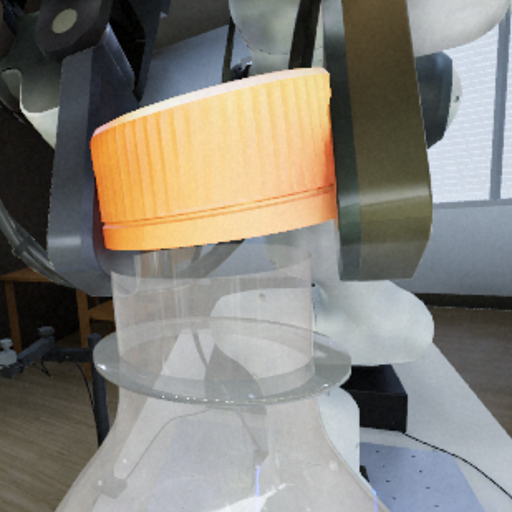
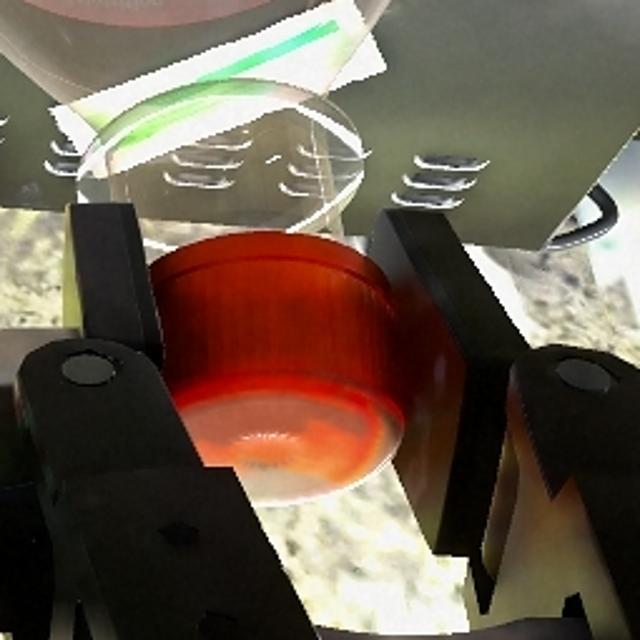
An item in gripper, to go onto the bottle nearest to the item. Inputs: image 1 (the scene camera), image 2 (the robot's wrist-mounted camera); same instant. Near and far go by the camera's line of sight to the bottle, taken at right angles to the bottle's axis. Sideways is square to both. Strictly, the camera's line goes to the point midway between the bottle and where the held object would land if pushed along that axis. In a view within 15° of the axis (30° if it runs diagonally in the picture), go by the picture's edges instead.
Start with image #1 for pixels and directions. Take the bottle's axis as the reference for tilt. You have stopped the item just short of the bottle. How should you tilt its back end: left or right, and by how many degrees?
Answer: Right, 4°
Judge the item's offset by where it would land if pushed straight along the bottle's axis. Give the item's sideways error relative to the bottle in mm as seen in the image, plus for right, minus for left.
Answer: +1.6 mm
